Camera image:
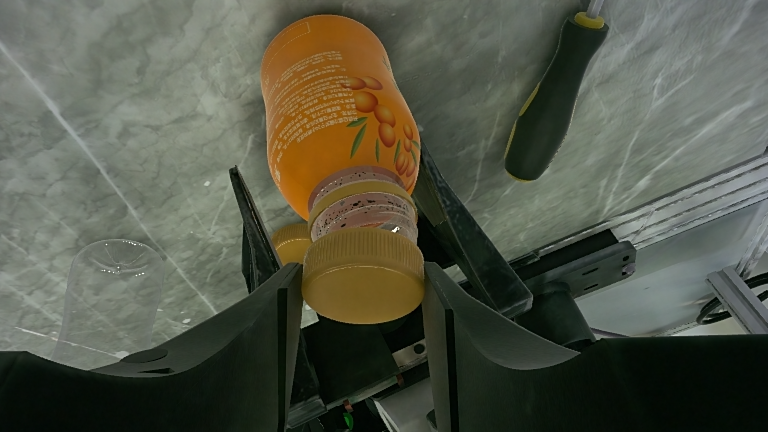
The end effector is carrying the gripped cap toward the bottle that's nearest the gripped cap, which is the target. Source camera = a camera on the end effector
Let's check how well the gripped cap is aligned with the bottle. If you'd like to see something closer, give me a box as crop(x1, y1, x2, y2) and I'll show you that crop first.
crop(230, 130, 470, 370)
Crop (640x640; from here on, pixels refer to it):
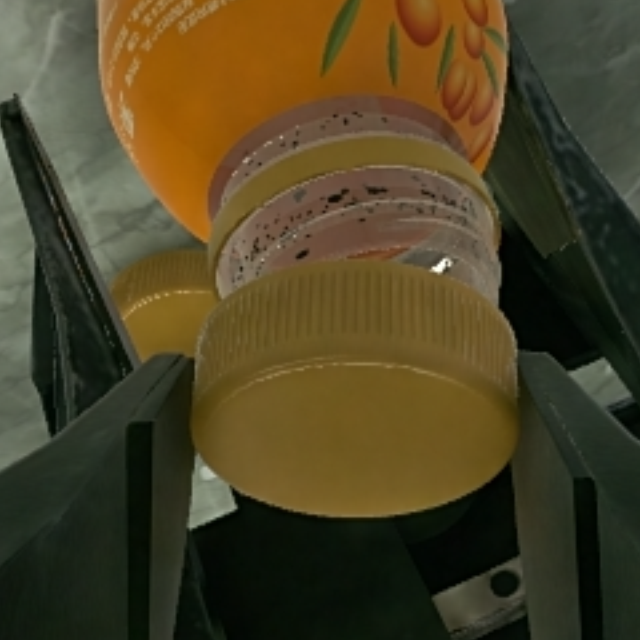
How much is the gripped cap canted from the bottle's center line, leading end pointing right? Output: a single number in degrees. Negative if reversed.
+12
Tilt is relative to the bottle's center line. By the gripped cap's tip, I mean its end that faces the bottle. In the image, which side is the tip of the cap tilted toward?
Right
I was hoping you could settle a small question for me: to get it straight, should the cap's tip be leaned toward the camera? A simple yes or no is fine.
Yes
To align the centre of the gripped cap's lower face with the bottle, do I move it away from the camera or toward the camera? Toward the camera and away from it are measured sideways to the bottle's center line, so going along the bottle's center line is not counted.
Away
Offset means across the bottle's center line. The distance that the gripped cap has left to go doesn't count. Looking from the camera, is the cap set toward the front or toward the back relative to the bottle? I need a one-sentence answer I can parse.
It is set toward the front.
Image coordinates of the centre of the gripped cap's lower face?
(357, 357)
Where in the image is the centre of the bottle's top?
(374, 324)
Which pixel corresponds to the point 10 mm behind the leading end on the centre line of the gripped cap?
(356, 425)
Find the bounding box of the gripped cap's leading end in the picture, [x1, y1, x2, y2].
[197, 257, 515, 437]
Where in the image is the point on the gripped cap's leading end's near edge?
(333, 258)
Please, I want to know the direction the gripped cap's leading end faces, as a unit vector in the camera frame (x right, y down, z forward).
[-0.02, -0.76, 0.65]
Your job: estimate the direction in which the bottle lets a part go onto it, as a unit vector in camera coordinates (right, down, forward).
[-0.22, -0.76, 0.61]
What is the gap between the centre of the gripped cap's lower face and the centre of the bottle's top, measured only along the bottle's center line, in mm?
5.5
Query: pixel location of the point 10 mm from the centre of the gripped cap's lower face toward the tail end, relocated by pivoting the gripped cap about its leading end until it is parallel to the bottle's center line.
(373, 425)
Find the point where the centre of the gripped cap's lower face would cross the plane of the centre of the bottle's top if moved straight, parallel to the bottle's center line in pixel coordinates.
(349, 322)
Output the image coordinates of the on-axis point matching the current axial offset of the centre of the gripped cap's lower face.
(382, 359)
